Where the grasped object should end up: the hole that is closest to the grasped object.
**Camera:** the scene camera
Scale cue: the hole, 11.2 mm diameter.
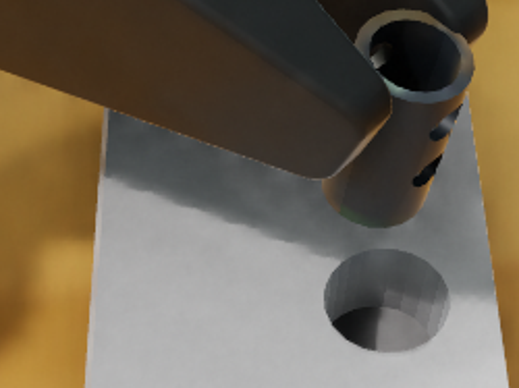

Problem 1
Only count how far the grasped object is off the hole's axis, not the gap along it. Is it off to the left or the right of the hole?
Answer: left

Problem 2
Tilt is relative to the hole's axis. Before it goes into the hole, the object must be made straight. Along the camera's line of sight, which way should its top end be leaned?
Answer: Away from the camera

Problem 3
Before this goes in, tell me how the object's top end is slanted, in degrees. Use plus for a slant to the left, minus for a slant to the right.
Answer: -4.6°

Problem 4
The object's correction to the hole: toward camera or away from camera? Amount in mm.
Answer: Toward camera, 1.5 mm.

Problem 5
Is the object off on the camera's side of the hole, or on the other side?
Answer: the other side
